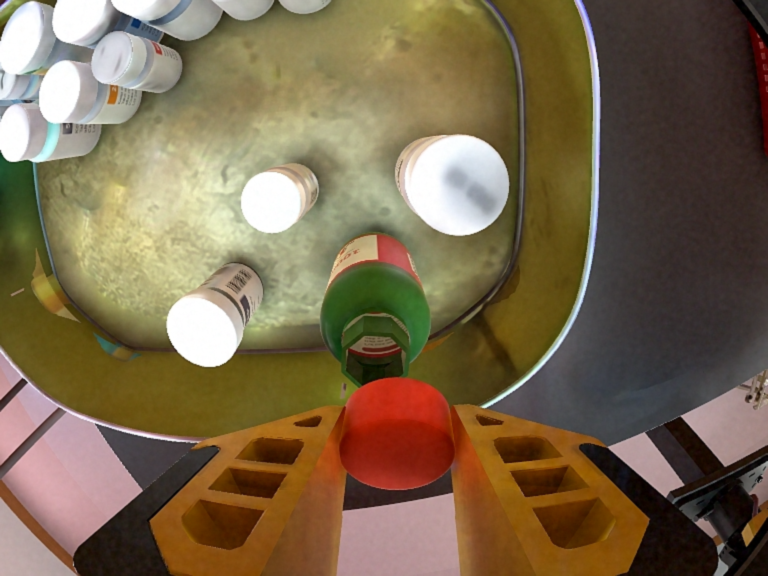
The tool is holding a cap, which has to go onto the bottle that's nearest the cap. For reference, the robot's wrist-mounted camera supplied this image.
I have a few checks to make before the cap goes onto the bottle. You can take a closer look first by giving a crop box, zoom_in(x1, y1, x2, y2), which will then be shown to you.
zoom_in(300, 270, 490, 460)
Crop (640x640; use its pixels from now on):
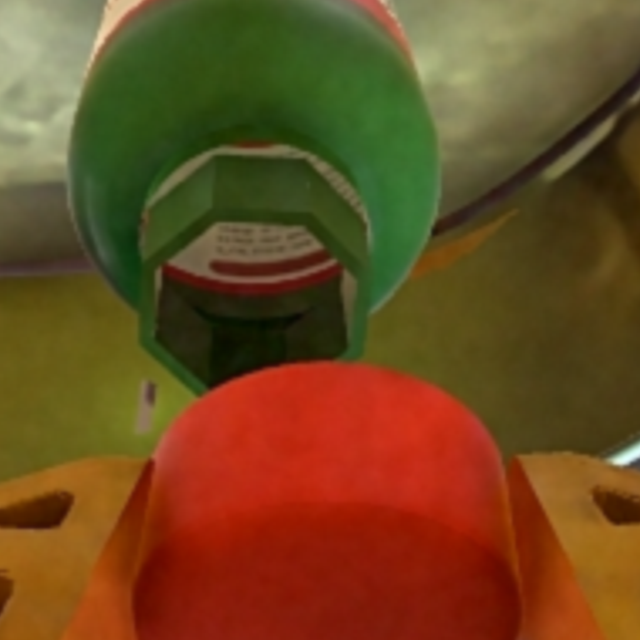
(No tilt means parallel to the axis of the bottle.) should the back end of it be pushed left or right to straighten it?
right
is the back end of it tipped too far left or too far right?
left
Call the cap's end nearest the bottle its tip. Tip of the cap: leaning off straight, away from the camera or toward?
Toward
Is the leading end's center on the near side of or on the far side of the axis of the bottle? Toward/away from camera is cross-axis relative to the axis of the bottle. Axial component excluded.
Far side
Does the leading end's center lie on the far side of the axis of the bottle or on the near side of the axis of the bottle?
Far side
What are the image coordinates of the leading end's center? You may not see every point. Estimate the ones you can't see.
[326, 492]
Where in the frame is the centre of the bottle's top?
[253, 311]
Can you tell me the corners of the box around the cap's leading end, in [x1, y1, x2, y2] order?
[150, 357, 504, 604]
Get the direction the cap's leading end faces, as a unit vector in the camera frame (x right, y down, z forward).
[0.03, -0.44, 0.90]
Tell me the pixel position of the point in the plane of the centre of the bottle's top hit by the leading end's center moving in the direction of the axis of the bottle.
[312, 338]
